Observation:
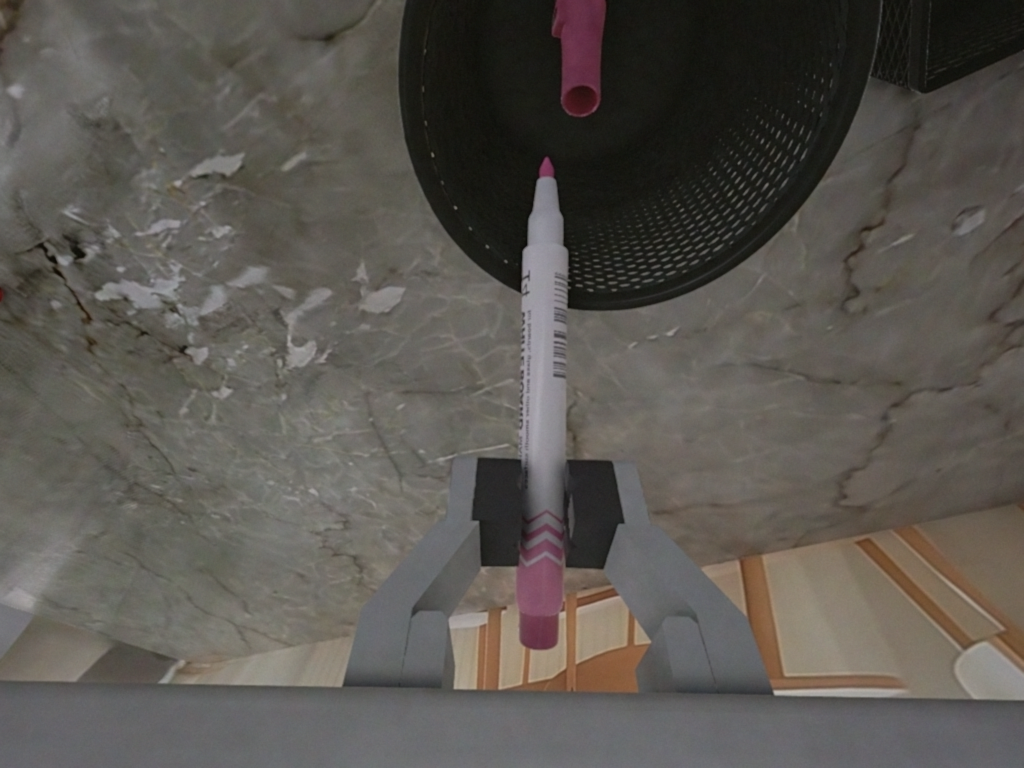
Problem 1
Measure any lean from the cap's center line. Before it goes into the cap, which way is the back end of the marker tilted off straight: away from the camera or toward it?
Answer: The back end is tilted 11° away from the camera.
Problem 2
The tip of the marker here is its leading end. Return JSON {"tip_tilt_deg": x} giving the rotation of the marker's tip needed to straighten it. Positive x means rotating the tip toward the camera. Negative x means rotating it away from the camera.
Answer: {"tip_tilt_deg": -11}
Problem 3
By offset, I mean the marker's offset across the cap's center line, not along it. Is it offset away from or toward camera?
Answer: Toward
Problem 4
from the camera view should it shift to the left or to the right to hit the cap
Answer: to the right
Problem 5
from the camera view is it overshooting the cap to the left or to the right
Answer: to the left
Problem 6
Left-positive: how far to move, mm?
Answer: -8.5 mm
